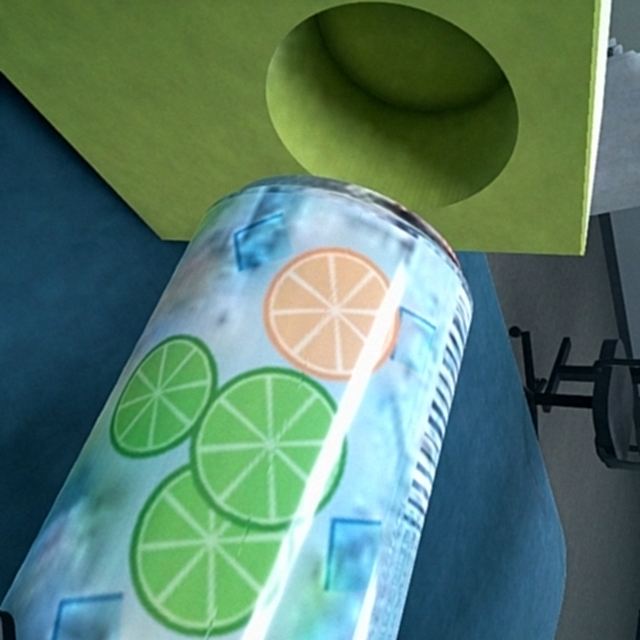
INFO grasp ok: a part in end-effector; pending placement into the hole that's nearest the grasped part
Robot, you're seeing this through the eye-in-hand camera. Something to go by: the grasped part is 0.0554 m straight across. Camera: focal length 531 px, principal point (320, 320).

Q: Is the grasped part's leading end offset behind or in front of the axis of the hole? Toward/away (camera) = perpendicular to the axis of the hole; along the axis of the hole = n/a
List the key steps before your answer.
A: Leading end at (340, 259), hole at (385, 126)
Gap along the axis ≈ 34.6 mm
Pushed straight in, it lands at (383, 137)
Its miss has a component of 10.7 px away from the viewer
Scale that way ≈ 3.29 px/mm
Offset = 10.7 / 3.29 = 3.3 mm
=> Behind
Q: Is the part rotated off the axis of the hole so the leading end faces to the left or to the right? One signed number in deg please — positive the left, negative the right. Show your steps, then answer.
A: Leading end at (340, 259)
50 mm back along its center line: (249, 505)
If it were straight, that would be at (253, 506)
The difference has a component of 4.1 px to the left
At about 6.04 px/mm, that's 4.1 / 6.04 = 0.7 mm
Its tail end leans asin(0.7 / 50) = 1° that way, so its leading end points to the right
=> -1
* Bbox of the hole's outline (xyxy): [266, 2, 518, 209]
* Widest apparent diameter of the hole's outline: 259 px
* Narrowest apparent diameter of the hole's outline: 200 px
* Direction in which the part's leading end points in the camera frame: [0.32, -0.86, 0.40]
